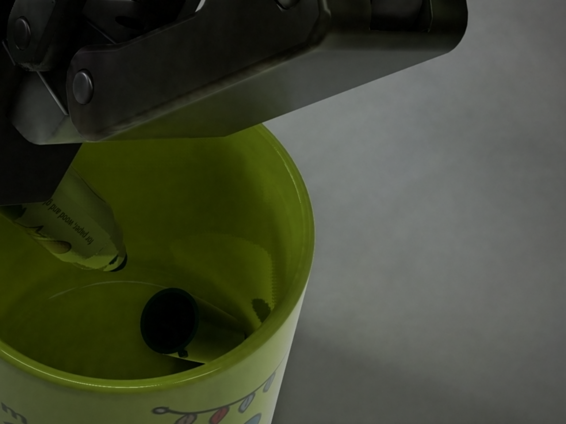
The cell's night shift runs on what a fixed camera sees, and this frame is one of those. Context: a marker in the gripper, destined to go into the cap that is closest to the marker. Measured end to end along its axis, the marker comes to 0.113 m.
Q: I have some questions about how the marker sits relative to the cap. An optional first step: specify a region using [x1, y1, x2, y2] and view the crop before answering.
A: [30, 120, 330, 420]
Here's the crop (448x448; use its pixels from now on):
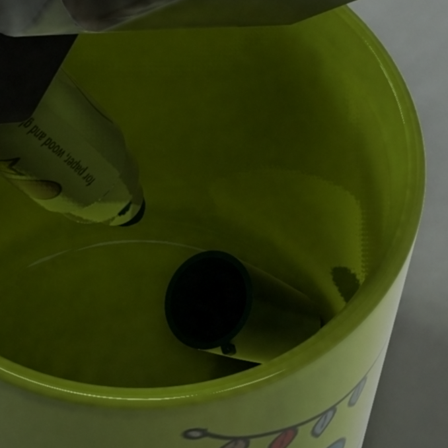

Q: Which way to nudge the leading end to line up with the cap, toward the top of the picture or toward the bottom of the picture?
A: down

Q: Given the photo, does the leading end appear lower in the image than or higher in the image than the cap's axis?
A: higher

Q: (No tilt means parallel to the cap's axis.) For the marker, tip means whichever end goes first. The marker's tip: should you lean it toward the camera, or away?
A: toward

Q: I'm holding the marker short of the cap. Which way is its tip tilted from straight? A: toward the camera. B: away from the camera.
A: B

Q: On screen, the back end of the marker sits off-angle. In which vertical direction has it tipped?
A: Up

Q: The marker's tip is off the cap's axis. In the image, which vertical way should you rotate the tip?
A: Up

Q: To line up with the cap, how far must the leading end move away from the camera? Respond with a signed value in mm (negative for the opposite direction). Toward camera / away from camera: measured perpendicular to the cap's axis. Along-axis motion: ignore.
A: 3

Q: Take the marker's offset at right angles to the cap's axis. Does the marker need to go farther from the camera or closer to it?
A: Farther from the camera, by 3 mm.
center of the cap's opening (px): (208, 299)
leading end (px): (134, 214)
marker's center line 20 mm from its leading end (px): (85, 170)
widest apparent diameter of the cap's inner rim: 87 px
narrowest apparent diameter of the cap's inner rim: 73 px
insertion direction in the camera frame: [0.41, 0.25, 0.87]
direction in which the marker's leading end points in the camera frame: [0.26, 0.37, 0.89]
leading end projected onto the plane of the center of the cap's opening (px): (240, 258)
